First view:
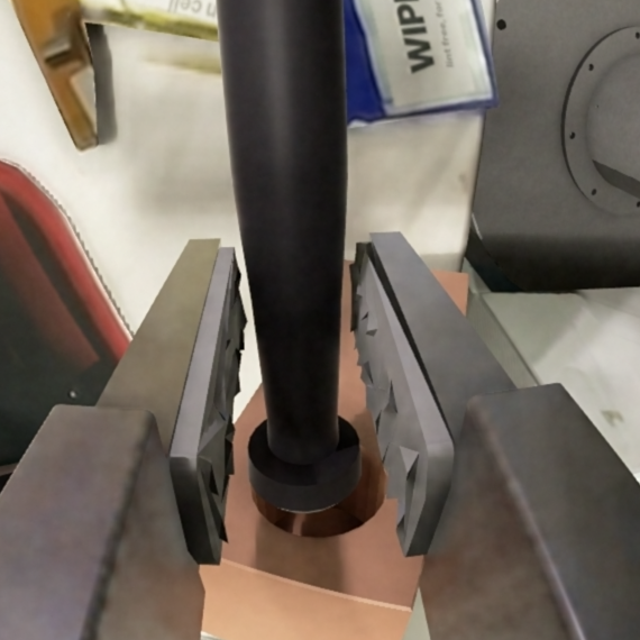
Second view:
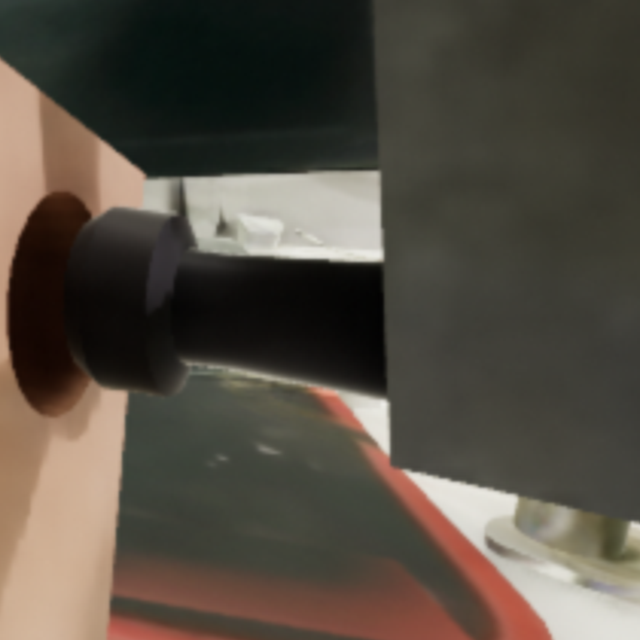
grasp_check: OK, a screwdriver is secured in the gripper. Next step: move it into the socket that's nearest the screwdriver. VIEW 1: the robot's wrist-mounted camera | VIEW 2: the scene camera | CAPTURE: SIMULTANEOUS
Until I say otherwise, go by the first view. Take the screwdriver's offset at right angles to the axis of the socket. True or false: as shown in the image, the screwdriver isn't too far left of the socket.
False
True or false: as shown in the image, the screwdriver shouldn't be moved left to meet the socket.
True
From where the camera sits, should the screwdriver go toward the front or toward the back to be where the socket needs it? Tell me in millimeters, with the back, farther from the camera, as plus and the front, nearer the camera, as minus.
+1 mm
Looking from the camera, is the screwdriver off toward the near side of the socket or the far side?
Near side
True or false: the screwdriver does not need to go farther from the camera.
False
